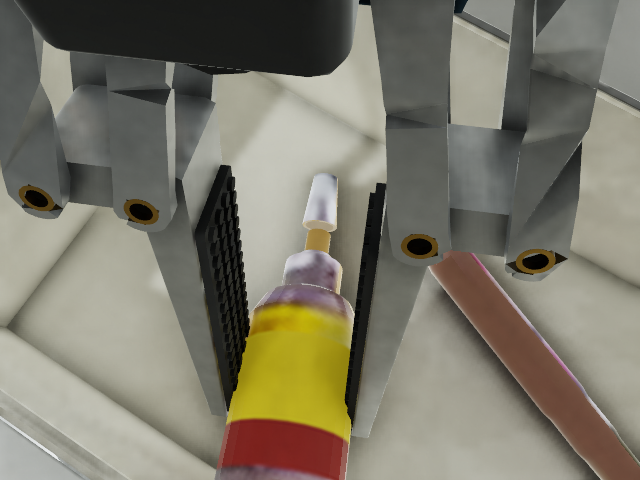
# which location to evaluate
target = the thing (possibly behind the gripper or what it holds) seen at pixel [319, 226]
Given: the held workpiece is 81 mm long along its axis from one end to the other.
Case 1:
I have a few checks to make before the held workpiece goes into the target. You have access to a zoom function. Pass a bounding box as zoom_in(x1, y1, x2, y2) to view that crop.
zoom_in(250, 200, 390, 340)
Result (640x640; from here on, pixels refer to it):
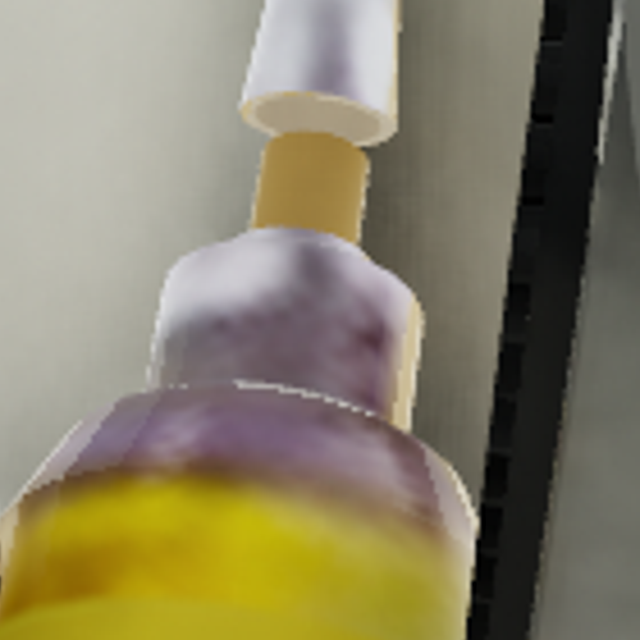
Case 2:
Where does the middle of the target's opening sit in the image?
[317, 119]
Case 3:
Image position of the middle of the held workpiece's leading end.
[315, 160]
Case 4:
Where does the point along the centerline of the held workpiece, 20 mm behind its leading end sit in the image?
[275, 415]
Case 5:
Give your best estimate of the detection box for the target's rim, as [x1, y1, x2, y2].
[253, 96, 380, 142]
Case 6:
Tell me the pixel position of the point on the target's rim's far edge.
[314, 140]
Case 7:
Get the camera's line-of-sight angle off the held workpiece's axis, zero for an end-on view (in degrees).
58°
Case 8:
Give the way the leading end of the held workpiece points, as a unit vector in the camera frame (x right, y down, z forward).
[0.13, -0.84, 0.53]
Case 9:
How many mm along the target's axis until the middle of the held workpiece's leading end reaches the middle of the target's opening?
1.6 mm
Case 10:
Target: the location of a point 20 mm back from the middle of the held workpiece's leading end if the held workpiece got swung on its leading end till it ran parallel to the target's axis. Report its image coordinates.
[277, 440]
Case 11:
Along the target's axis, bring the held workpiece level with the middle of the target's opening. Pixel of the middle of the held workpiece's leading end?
[318, 139]
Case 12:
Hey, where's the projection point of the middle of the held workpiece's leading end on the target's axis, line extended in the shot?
[314, 141]
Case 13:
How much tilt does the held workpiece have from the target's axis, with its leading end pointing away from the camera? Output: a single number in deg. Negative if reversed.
14
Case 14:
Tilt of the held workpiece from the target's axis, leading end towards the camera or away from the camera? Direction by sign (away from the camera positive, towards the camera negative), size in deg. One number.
14
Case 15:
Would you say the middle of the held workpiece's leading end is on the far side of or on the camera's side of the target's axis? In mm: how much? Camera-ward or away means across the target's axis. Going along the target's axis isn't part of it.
far side, 3.9 mm
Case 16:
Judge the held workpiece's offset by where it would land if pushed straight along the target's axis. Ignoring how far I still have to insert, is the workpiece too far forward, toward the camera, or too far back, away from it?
It's too far back.
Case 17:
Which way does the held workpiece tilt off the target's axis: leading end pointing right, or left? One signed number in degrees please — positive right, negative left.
1
